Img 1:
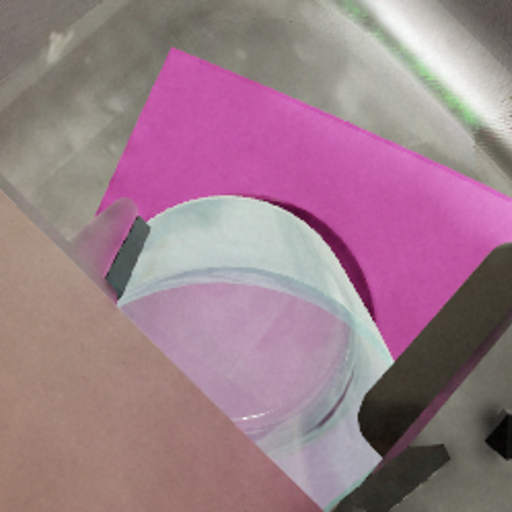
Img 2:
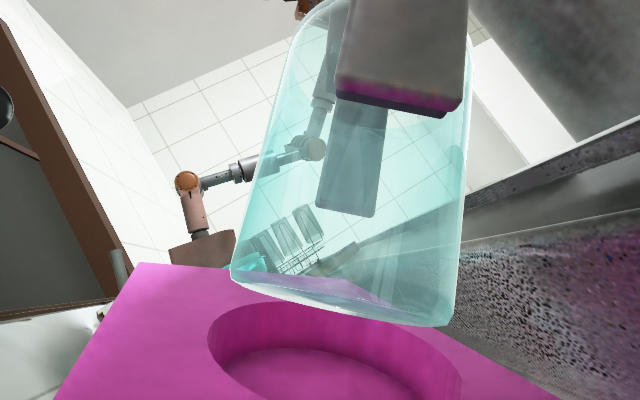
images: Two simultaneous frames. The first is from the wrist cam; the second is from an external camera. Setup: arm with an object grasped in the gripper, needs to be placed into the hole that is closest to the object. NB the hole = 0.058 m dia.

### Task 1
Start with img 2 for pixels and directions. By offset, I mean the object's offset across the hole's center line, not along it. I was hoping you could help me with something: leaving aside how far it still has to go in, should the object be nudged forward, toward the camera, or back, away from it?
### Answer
back
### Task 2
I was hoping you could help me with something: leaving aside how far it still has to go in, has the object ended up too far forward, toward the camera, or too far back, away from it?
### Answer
forward
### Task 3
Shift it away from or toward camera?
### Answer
Away
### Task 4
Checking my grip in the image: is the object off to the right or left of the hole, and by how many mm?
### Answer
Left, 1.1 mm
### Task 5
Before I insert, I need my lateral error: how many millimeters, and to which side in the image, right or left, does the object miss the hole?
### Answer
1.1 mm, left
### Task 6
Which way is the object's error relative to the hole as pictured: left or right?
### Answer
Left
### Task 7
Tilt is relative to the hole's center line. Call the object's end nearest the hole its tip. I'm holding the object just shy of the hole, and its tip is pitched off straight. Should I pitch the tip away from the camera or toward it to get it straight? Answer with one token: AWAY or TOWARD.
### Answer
AWAY
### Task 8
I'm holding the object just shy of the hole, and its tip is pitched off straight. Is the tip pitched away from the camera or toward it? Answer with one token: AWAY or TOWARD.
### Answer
TOWARD
